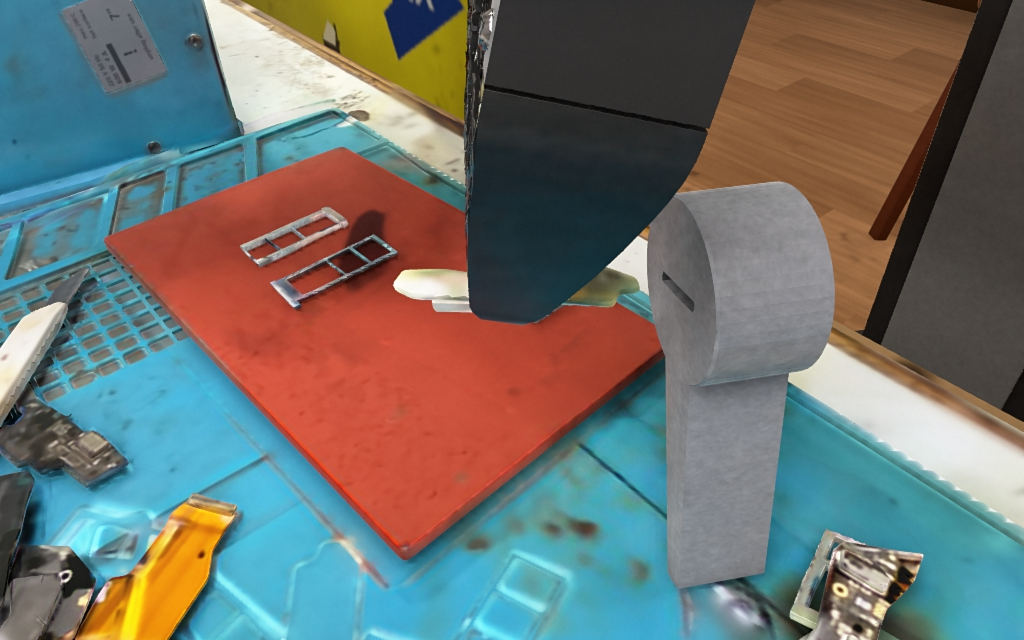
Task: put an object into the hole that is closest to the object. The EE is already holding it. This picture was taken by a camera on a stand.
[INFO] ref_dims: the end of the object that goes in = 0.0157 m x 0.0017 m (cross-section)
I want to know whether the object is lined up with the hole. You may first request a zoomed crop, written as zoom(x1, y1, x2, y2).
zoom(300, 80, 720, 500)
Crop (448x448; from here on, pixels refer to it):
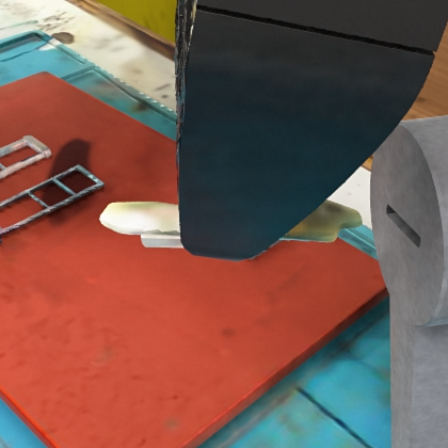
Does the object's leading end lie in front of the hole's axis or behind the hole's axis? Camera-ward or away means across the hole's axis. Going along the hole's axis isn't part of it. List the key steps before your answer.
Leading end at [361, 217], hole at [402, 225]
Gap along the axis ≈ 6.0 mm
Pushed straight in, it lands at [393, 212]
Its miss has a component of 7.1 px away from the viewer
Scale that way ≈ 1.92 px/mm
Offset = 7.1 / 1.92 = 3.7 mm
Answer: behind
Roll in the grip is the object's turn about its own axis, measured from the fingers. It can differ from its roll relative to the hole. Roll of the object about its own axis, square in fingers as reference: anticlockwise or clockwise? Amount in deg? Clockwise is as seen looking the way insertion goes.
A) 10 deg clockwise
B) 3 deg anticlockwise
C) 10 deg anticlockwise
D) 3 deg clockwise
B
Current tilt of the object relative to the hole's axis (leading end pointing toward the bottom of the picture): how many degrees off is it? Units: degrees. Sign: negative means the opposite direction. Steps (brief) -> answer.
Leading end at [361, 217]
30 mm back along its center line: [192, 222]
If it were straight, that would be at [193, 239]
The difference has a component of 16.2 px toward the top of the picture
At about 5.87 px/mm, that's 16.2 / 5.87 = 2.8 mm
Its back end leans asin(2.8 / 30) = 5° that way, so its leading end points toward the bottom of the picture
Answer: 5
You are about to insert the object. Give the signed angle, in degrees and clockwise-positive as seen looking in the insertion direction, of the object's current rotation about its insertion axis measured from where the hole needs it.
+8°
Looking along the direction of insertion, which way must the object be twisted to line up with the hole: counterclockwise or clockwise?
counterclockwise
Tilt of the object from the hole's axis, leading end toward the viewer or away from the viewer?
away
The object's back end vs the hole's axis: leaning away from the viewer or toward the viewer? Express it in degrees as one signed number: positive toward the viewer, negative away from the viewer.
4
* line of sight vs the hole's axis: 71 deg
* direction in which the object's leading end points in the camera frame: [0.98, -0.04, 0.19]
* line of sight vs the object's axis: 70 deg
